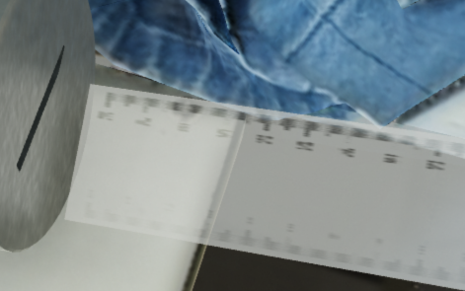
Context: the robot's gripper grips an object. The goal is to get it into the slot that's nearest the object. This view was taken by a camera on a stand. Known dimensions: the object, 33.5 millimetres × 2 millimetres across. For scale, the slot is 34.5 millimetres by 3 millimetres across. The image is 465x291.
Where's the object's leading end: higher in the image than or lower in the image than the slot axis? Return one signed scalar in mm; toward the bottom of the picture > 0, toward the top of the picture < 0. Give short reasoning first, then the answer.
Leading end at [78, 151], slot at [42, 107]
Gap along the axis ≈ 4.8 mm
Pushed straight in, it lands at [60, 148]
Its miss has a component of 38.4 px toward the bottom of the picture
Scale that way ≈ 4.17 px/mm
Offset = 38.4 / 4.17 = 9.2 mm
Answer: 9.2

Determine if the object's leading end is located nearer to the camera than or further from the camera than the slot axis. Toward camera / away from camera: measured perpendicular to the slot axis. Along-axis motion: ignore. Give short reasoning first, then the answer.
Leading end at [78, 151], slot at [42, 107]
Gap along the axis ≈ 4.8 mm
Pushed straight in, it lands at [60, 148]
Its miss has a component of 24.9 px further from the camera
Scale that way ≈ 1.53 px/mm
Offset = 24.9 / 1.53 = 16.3 mm
Answer: further

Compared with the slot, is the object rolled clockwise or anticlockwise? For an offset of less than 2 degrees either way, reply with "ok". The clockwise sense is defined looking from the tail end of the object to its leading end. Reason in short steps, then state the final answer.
Across its leading end, its midline runs from [65, 219] to [91, 84]
Matched to the slot, that would run from [56, 210] to [100, 96]
So it's rolled about 25° anticlockwise
Answer: anticlockwise

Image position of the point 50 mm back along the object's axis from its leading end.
[276, 183]

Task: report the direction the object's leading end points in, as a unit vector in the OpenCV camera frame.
[-0.94, -0.13, 0.33]

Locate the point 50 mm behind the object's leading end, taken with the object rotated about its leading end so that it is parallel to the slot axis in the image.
[277, 183]

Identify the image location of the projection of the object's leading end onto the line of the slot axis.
[60, 110]
